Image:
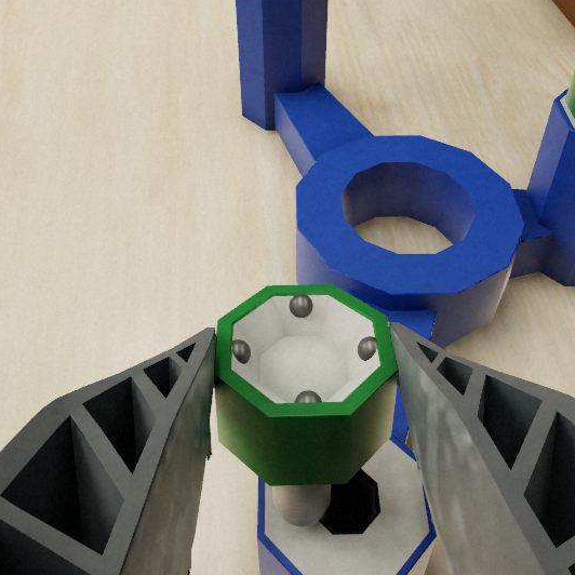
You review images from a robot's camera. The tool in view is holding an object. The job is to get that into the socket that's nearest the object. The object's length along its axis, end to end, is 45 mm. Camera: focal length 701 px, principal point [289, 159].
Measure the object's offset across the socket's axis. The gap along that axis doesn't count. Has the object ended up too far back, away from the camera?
No

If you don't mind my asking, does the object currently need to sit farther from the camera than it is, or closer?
farther

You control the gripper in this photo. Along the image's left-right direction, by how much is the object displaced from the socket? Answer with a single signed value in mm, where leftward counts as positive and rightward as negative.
+8.7 mm

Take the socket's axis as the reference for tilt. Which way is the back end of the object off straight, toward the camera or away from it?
Away from the camera, by 10°.

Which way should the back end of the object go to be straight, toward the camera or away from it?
Toward the camera, by 10°.

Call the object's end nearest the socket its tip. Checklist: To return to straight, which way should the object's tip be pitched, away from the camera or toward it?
The tip should be pitched 10° away from the camera.
